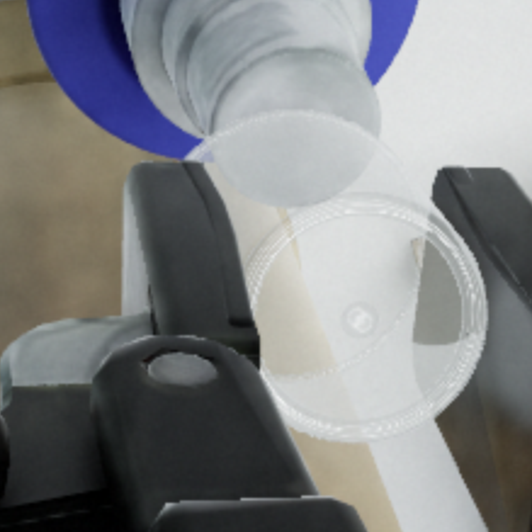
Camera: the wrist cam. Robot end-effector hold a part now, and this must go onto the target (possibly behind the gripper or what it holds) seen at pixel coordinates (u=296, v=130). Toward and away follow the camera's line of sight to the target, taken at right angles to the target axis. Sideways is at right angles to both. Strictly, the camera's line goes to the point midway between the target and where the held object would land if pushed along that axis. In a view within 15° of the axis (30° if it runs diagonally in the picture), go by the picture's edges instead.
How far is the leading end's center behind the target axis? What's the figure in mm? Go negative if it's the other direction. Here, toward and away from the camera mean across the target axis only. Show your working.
Leading end at x=288, y=247, target at x=296, y=130
Gap along the axis ≈ 7.9 mm
Pushed straight on, it lands at x=276, y=214
Its miss has a component of 69.8 px away from the viewer
Scale that way ≈ 8.92 px/mm
Offset = 69.8 / 8.92 = 7.8 mm
=> 7.8
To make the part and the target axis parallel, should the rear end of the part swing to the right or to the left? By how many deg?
Left, 6°
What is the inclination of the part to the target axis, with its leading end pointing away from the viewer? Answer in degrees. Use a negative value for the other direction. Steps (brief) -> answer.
If it were straight, the part would be seen about 27° from end-on
It's seen about 14° from end-on
Its rear end leans 27 - 14 = 13° toward the viewer, so its leading end points away from the viewer
=> 13
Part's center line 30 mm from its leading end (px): x=352, y=312
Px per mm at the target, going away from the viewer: 9.1
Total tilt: 15°
